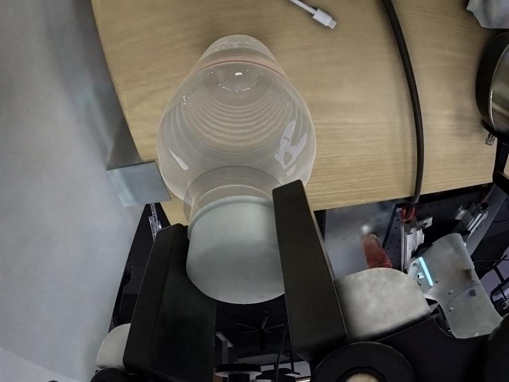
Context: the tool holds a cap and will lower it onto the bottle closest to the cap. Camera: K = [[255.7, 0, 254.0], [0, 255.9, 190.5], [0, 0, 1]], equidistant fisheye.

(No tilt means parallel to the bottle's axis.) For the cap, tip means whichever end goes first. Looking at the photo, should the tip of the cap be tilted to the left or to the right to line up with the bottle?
To the left.
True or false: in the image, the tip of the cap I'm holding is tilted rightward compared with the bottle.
True
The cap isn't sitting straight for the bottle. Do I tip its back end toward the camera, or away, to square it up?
Away
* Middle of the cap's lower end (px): [243, 239]
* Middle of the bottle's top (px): [236, 219]
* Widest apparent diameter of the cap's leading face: 110 px
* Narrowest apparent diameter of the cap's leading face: 77 px
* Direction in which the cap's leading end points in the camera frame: [-0.03, -0.58, 0.81]
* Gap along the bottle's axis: 6.9 mm
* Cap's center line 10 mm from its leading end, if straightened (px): [244, 272]
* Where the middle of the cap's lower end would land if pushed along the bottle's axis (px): [242, 220]
